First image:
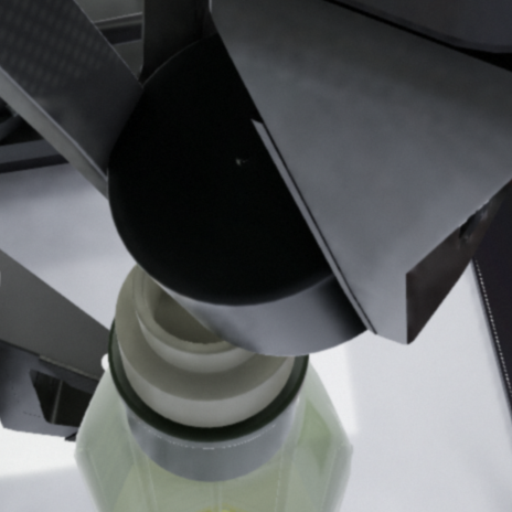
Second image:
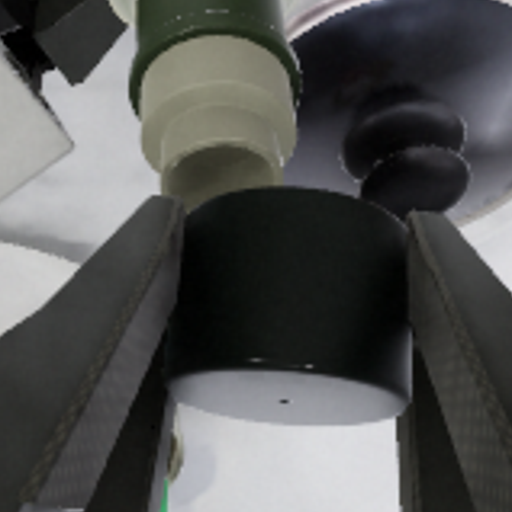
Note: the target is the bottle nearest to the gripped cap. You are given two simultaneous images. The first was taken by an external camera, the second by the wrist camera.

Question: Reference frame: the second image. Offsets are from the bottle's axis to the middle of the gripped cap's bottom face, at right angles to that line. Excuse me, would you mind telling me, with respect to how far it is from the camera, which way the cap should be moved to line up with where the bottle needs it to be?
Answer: Farther from the camera
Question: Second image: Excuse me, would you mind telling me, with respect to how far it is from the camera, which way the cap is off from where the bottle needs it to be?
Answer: Too near the camera
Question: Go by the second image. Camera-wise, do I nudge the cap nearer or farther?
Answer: farther
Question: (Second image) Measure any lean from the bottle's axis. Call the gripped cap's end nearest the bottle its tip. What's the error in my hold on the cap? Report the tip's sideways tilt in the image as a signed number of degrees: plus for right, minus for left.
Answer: 11°
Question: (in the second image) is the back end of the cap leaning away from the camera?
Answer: yes
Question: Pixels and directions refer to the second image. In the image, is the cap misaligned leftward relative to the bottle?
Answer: No
